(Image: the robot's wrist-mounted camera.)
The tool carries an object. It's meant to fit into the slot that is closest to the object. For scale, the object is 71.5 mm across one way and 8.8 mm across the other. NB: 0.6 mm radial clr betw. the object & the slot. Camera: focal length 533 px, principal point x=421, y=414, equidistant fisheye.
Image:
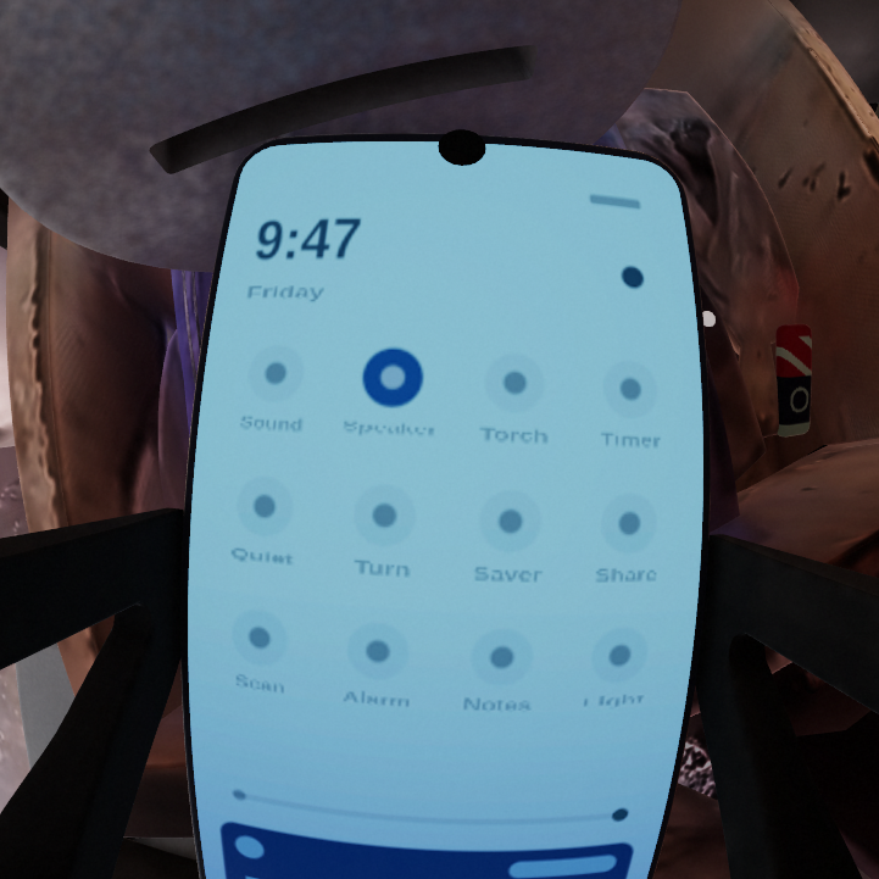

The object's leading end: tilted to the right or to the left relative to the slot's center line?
right

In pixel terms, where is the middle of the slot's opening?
x=344, y=98

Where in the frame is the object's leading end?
x=461, y=146

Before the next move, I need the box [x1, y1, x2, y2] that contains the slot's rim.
[145, 43, 539, 175]

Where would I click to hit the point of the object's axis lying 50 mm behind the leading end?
x=450, y=463

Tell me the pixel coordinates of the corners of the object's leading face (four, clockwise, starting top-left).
x=260, y=134, x=662, y=150, x=645, y=179, x=275, y=164

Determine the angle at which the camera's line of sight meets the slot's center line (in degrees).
46°

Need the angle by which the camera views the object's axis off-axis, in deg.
52°

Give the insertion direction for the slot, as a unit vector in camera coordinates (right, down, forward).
[-0.26, -0.95, 0.15]

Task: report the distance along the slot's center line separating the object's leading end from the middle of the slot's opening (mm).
18.9 mm

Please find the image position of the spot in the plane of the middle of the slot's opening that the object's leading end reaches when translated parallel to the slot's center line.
x=429, y=69

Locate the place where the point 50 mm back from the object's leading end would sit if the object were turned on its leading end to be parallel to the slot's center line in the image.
x=566, y=449

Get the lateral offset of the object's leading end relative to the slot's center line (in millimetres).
16.0 mm
